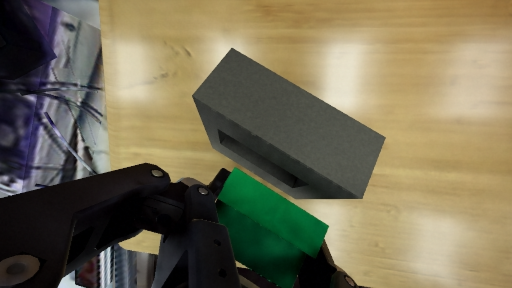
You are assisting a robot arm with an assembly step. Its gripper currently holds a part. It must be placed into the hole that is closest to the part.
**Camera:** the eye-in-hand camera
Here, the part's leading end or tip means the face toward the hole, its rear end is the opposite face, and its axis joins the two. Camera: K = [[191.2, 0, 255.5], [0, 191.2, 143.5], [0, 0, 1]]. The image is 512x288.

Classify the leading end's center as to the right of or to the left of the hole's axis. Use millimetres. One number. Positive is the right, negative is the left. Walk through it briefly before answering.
Leading end at (275, 196), hole at (259, 161)
Gap along the axis ≈ 16.0 mm
Pushed straight in, it lands at (286, 174)
Its miss has a component of 30.3 px to the right
Scale that way ≈ 1.47 px/mm
Offset = 30.3 / 1.47 = 20.6 mm
Final answer: 20.6
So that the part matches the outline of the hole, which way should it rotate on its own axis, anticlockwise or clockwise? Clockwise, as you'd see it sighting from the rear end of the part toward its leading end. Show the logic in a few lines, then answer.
Across its leading end, its midline runs from (232, 169) to (316, 222)
Matched to the hole, that would run from (232, 170) to (318, 222)
So it's rolled about 5° clockwise
Final answer: Anticlockwise
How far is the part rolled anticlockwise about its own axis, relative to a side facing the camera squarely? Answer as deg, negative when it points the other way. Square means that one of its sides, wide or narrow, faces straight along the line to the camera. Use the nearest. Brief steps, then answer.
Across its leading end, its midline runs from (232, 169) to (316, 222)
Square to the camera, that would run from (233, 171) to (321, 223)
So it's rolled about 15° clockwise
Final answer: -15
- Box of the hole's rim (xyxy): [217, 128, 309, 188]
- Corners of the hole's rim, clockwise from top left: (217, 128), (309, 184), (292, 188), (220, 144)
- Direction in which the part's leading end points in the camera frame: [0.50, -0.81, 0.30]
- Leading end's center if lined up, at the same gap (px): (247, 181)
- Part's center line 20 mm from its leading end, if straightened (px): (259, 225)
